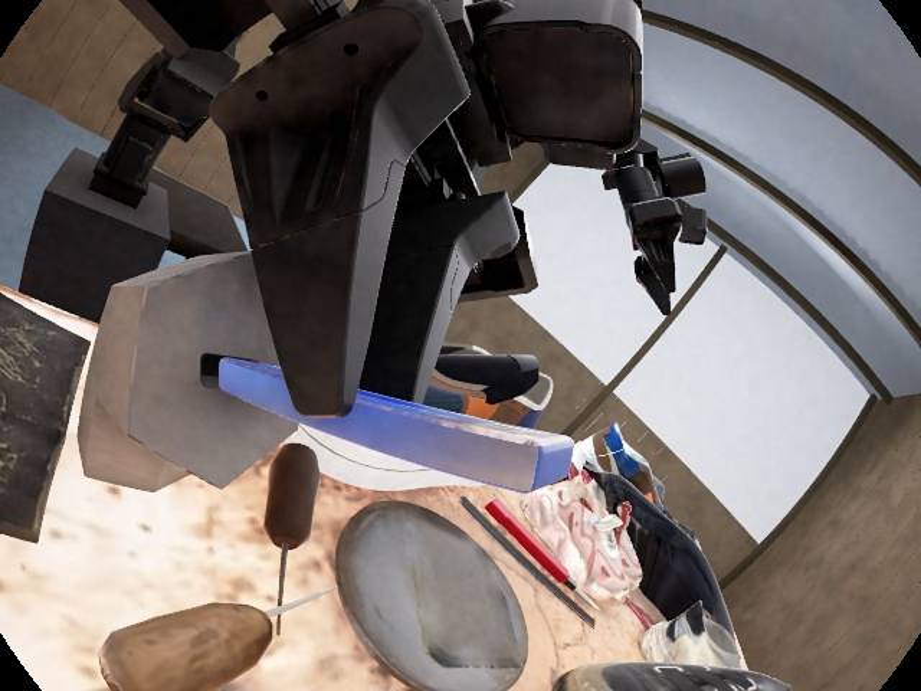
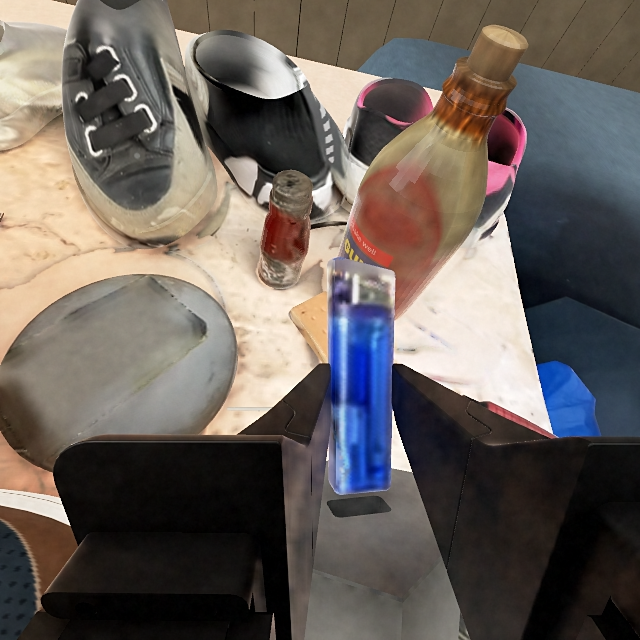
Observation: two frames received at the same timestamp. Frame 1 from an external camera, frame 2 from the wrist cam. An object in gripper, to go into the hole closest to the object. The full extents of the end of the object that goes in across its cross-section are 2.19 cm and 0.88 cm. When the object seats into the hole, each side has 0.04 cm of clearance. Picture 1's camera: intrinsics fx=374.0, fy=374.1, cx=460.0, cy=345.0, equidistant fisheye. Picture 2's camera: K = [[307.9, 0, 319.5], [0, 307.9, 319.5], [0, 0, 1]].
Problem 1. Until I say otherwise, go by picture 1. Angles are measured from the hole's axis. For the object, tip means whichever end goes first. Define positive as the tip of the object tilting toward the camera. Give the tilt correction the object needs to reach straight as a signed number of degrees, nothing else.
-2
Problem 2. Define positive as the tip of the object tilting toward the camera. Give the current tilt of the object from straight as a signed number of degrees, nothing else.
2
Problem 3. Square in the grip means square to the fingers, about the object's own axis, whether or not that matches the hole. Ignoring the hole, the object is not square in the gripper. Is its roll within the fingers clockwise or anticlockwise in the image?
Anticlockwise
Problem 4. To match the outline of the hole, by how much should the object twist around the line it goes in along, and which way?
Anticlockwise, 2°.
